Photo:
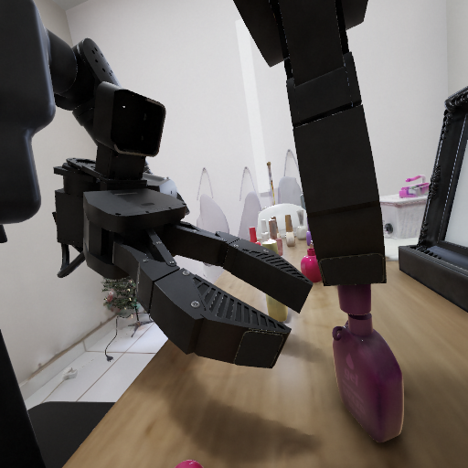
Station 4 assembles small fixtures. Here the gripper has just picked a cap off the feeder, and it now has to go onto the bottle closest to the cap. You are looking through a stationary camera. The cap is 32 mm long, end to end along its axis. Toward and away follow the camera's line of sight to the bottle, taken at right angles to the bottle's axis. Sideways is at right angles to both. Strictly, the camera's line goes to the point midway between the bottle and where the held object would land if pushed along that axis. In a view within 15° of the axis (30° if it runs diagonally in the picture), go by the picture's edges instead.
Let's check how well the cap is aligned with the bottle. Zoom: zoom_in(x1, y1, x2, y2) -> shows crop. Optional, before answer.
zoom_in(300, 230, 400, 330)
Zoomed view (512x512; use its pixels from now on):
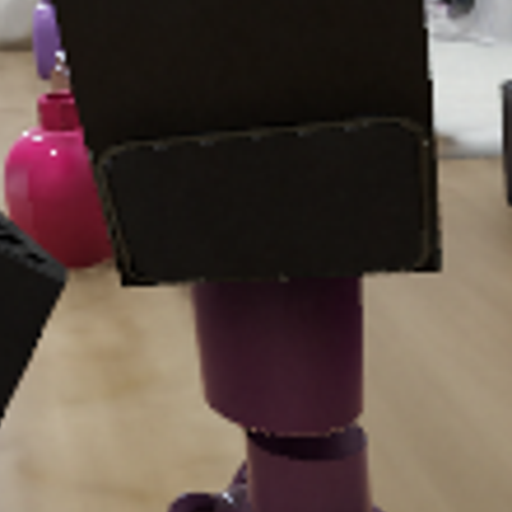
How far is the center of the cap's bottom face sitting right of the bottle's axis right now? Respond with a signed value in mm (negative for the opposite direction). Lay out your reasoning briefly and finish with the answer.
Leading end at x=281, y=403, bottle at x=303, y=432
Gap along the axis ≈ 2.9 mm
Pushed straight on, it lands at x=283, y=429
Its miss has a component of 20.2 px left
Scale that way ≈ 10.7 px/mm
Offset = 20.2 / 10.7 = 1.9 mm
Final answer: -1.9
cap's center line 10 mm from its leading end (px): x=274, y=313
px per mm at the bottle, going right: 10.8
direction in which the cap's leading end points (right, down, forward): [0.14, 0.98, 0.13]
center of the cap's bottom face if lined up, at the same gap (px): x=301, y=406
